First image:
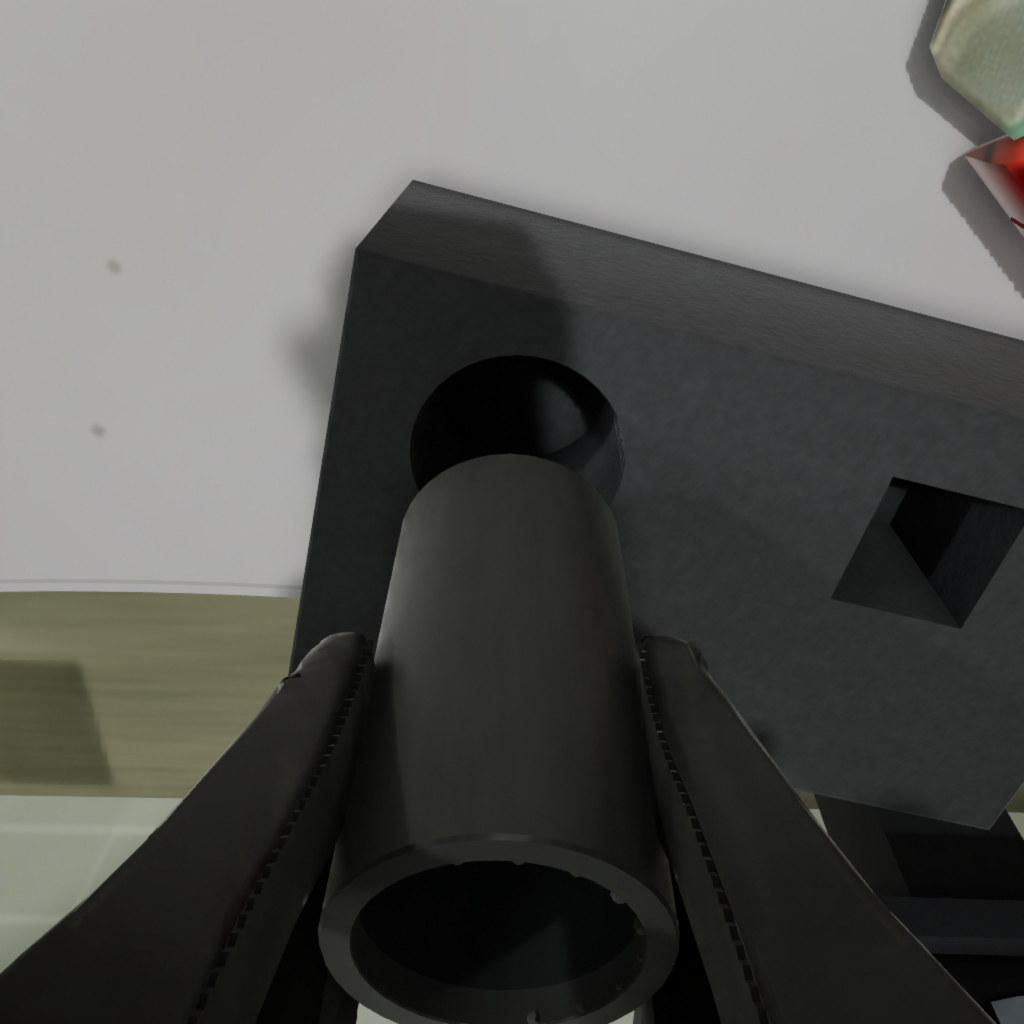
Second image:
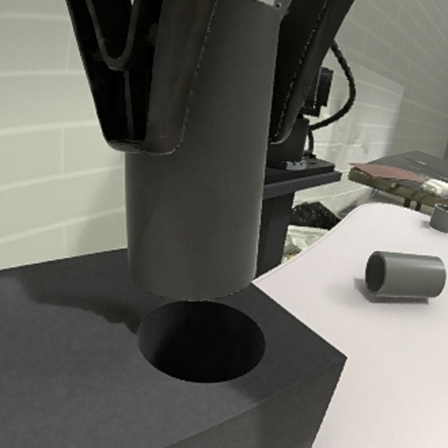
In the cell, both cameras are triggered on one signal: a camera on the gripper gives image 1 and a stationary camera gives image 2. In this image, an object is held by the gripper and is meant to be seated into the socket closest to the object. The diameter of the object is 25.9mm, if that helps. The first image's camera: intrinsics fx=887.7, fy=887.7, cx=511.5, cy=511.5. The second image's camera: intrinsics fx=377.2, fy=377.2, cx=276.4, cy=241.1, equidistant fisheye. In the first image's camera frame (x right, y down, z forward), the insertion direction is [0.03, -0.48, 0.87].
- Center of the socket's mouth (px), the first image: (517, 458)
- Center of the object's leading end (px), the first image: (509, 547)
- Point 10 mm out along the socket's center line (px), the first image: (515, 494)
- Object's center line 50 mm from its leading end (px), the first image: (498, 950)
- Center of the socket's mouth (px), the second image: (201, 336)
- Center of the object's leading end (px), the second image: (192, 268)
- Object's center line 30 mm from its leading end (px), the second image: (197, 118)
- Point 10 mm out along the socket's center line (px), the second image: (204, 298)
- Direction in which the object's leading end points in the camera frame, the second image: [-0.10, 0.92, 0.38]
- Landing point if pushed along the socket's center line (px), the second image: (188, 325)
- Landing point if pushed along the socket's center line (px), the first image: (513, 490)
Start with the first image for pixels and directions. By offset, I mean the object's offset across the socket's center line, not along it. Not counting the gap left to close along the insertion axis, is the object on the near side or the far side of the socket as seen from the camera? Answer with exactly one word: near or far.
far
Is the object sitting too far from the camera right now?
Yes
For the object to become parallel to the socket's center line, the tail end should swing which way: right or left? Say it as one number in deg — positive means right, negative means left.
-1.4
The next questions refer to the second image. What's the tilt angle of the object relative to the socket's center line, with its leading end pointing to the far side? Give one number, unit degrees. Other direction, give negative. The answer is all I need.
-2.2
